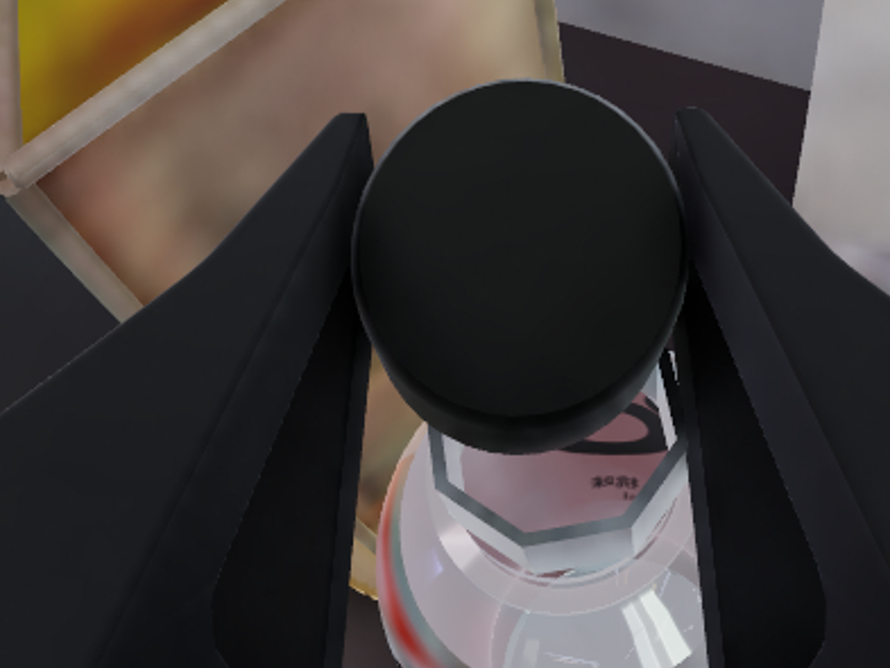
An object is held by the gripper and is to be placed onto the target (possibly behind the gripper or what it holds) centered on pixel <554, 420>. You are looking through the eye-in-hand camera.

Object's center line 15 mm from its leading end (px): [521, 249]
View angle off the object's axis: 13.9°
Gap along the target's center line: 7.9 mm
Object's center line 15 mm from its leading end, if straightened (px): [502, 214]
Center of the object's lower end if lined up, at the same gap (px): [547, 392]
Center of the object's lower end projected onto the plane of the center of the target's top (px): [529, 324]
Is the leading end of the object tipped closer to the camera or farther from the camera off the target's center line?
Farther
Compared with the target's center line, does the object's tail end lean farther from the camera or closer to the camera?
Closer
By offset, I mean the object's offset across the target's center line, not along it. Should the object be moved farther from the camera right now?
No
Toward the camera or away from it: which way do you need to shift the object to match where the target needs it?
Toward
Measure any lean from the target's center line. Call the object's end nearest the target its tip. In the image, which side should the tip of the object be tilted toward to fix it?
Right
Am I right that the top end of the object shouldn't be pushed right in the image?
Yes
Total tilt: 14.5°
